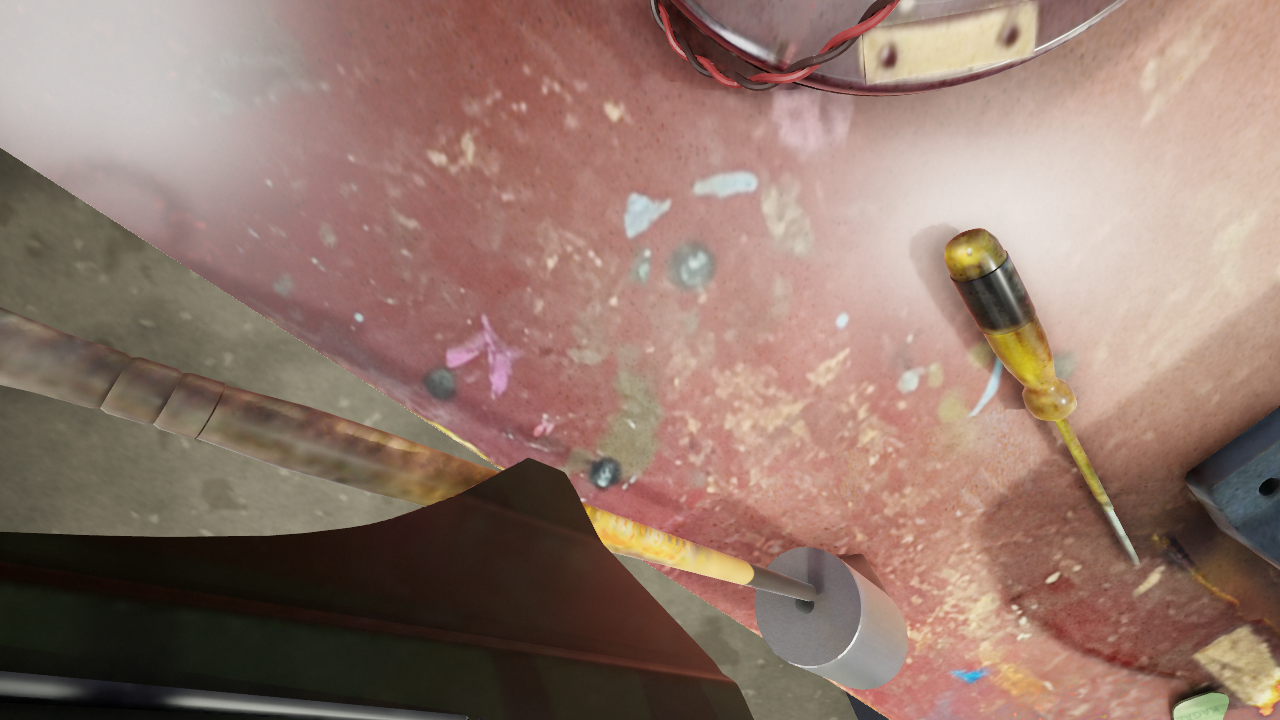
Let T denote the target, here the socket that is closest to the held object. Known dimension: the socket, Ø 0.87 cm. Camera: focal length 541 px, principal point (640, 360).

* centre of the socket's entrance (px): (804, 603)
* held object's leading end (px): (811, 593)
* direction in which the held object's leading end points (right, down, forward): [0.68, 0.41, 0.61]
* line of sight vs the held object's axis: 28 deg
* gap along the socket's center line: 4.4 mm
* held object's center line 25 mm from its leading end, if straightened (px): (784, 577)
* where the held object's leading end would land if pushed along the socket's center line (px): (815, 595)
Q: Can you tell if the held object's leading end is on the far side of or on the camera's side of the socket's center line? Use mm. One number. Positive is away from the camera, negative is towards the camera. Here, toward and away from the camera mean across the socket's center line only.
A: -2.9
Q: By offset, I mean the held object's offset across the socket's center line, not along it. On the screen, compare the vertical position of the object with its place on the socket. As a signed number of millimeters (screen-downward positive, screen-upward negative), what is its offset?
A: -4.9 mm
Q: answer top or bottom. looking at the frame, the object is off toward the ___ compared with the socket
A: top
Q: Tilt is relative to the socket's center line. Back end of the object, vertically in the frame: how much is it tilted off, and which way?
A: 7°, down
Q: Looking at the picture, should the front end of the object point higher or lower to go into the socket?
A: lower
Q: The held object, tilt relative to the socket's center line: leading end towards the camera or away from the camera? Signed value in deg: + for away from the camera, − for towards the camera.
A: -1
